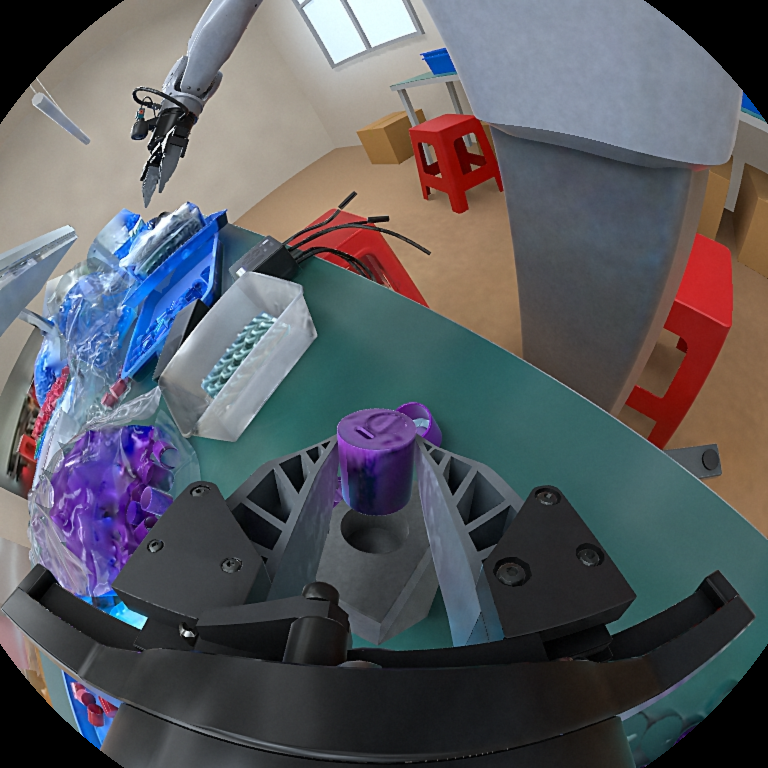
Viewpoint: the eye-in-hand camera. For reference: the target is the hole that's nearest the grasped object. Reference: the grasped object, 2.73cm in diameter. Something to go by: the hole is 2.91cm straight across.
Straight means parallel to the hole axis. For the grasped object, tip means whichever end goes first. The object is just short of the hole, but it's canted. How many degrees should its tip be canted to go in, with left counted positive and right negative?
+3°
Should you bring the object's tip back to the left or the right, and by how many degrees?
The left, 3°
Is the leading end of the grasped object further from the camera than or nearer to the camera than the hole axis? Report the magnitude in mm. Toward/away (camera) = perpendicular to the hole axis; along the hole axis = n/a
2.4 mm further
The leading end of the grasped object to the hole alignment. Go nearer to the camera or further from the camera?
nearer
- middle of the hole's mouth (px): [374, 526]
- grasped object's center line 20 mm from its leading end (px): [376, 450]
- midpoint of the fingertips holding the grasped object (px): [377, 453]
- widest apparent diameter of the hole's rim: 68 px
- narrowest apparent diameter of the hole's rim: 50 px
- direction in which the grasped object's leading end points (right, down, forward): [-0.01, 0.91, 0.40]
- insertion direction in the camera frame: [-0.06, 0.91, 0.40]
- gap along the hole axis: 19.0 mm
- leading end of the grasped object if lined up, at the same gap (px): [376, 495]
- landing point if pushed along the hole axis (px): [375, 522]
